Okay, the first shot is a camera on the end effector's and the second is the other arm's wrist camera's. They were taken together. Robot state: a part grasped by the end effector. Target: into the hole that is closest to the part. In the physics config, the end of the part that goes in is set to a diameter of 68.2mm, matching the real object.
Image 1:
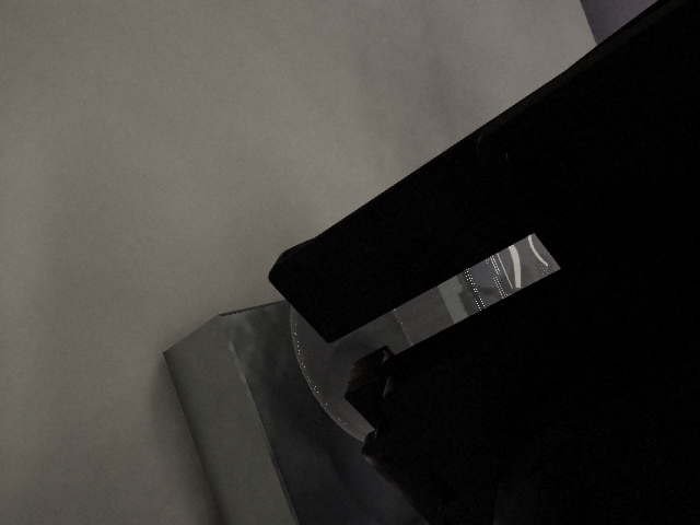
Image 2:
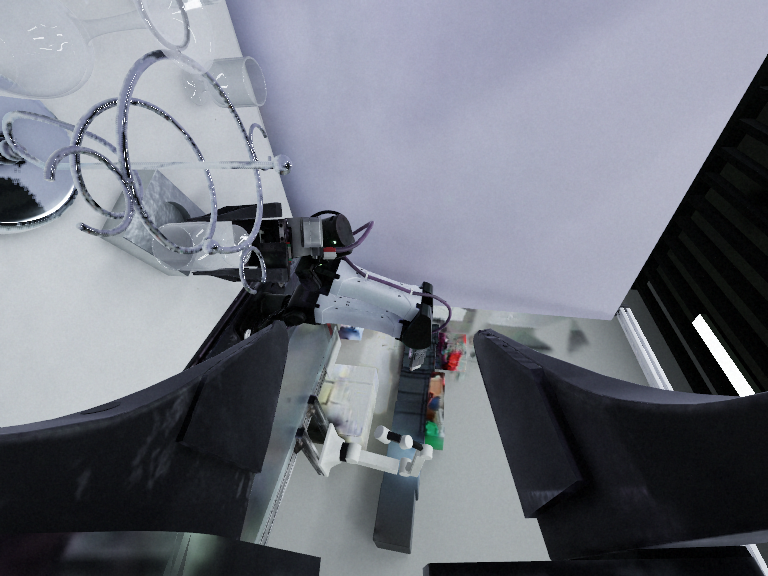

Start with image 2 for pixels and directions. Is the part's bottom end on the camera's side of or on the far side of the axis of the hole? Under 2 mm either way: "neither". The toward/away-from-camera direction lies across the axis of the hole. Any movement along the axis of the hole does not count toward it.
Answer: Camera's side

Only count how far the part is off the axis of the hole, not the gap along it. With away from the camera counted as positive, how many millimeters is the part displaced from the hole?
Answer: -6.9 mm

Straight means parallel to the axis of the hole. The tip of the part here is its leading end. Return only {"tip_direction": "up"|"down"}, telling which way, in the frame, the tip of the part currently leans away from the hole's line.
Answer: {"tip_direction": "down"}

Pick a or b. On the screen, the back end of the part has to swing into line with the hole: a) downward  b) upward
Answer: a

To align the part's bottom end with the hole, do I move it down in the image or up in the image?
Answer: Up

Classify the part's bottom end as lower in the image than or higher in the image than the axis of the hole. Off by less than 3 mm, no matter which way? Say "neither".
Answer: Lower

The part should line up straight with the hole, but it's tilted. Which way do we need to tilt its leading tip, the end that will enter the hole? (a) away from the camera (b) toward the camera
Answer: b

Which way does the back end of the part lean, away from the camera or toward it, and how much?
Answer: Toward the camera, 7 degrees.
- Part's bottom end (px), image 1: (361, 351)
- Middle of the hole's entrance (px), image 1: (399, 424)
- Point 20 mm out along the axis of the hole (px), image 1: (440, 409)
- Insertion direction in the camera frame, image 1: [-0.65, 0.41, 0.64]
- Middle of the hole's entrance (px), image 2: (174, 227)
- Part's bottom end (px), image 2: (174, 247)
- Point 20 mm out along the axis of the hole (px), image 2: (186, 227)
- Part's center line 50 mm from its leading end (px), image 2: (201, 246)
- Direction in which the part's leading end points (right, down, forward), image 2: [-0.95, -0.02, 0.30]
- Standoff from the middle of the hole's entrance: 5.0 mm
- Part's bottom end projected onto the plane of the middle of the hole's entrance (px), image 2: (171, 247)
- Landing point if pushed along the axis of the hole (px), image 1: (352, 355)
